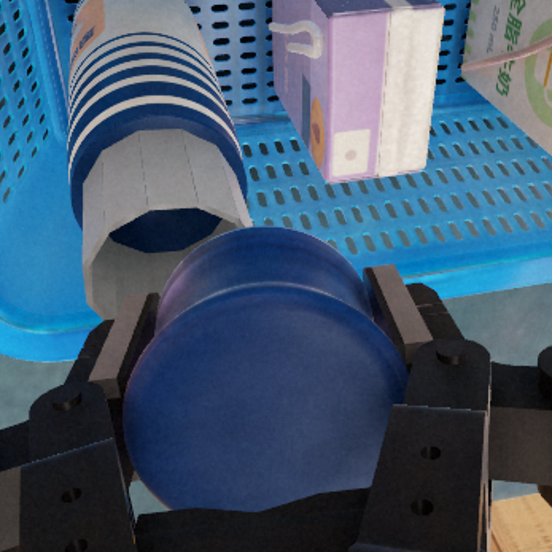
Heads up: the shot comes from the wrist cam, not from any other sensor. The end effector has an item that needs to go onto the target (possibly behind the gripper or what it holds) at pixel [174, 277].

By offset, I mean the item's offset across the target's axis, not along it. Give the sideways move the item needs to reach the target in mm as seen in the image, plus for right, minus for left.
-17 mm

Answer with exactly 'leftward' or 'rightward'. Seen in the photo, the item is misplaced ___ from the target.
rightward

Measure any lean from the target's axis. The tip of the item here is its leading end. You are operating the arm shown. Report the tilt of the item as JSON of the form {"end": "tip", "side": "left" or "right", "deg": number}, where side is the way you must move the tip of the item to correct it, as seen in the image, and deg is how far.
{"end": "tip", "side": "left", "deg": 7}

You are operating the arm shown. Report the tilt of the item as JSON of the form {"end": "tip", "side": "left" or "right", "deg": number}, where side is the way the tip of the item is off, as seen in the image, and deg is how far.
{"end": "tip", "side": "right", "deg": 7}
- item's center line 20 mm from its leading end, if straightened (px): x=285, y=396
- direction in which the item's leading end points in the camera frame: [-0.06, -0.32, 0.95]
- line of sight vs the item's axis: 27°

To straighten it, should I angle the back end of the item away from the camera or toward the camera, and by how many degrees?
Away from the camera, 17 degrees
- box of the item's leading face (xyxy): [156, 225, 370, 418]
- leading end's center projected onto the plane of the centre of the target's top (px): x=251, y=283
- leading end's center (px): x=264, y=327
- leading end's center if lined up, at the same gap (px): x=181, y=322
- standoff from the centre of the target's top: 15 mm

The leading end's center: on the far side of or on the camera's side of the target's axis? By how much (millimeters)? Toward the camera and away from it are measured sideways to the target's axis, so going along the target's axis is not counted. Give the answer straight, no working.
7 mm to the far side
